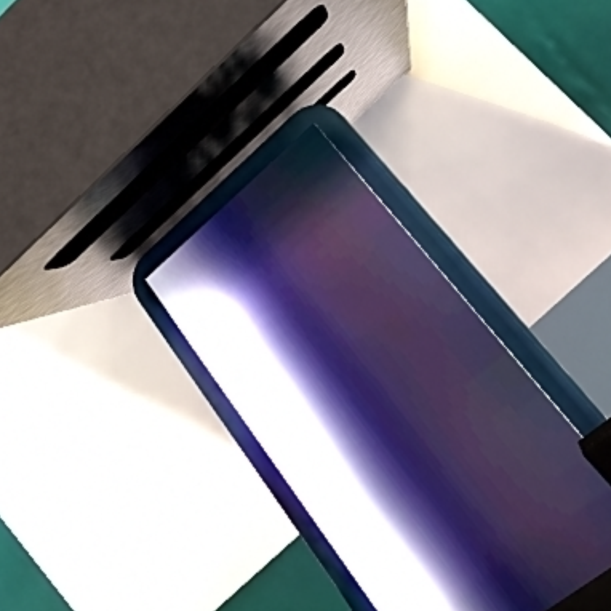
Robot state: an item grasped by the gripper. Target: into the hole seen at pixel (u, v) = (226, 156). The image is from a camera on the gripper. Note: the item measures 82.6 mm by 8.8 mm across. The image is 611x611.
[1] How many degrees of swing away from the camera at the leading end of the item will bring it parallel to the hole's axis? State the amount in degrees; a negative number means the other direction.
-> -7
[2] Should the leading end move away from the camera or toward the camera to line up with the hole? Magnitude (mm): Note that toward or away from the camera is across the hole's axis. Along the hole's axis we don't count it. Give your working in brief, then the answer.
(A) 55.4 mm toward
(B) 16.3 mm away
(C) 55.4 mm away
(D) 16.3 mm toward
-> Leading end at (219, 186), hole at (226, 156)
Gap along the axis ≈ 1.2 mm
Pushed straight in, it lands at (217, 183)
Its miss has a component of 15.2 px away from the camera
Scale that way ≈ 0.93 px/mm
Offset = 15.2 / 0.93 = 16.3 mm
Answer: D
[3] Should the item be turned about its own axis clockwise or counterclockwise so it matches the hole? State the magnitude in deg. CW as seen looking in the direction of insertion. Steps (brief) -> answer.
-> Across its leading end, its midline runs from (136, 265) to (309, 102)
Matched to the hole, that would run from (131, 265) to (311, 104)
So it's rolled about 4° counterclockwise
Answer: 4 degrees clockwise
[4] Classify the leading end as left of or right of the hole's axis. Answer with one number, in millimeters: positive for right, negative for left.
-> -7.2
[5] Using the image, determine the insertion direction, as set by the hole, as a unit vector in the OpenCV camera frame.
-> [-0.66, -0.74, 0.13]
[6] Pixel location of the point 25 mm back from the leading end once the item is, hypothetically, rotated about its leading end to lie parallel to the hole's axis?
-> (274, 250)
